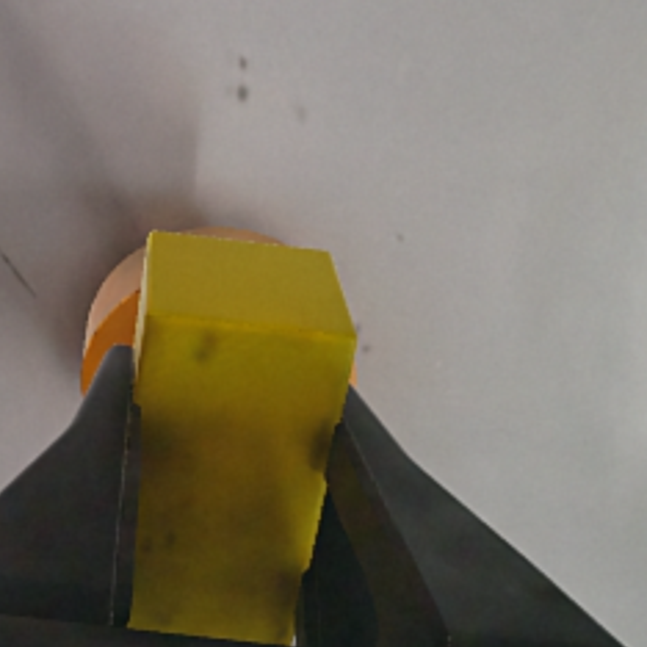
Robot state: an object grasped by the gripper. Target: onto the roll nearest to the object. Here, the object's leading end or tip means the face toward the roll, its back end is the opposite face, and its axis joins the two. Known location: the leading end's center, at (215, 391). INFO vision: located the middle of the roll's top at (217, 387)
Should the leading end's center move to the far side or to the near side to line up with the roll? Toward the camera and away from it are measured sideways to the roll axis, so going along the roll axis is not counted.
Far side

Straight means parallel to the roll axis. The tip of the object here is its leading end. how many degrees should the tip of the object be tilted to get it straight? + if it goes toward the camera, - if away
+5°

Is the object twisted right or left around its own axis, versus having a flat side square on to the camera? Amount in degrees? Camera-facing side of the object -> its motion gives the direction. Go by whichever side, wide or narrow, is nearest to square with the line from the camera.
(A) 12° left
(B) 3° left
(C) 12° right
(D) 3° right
C
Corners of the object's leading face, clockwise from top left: (148, 227), (331, 248), (274, 537), (111, 519)
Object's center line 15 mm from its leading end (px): (219, 442)
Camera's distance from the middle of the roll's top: 21.1 cm
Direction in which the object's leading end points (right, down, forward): [0.03, -0.38, 0.92]
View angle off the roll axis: 36°
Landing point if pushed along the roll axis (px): (213, 343)
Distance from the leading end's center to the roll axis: 9.8 mm
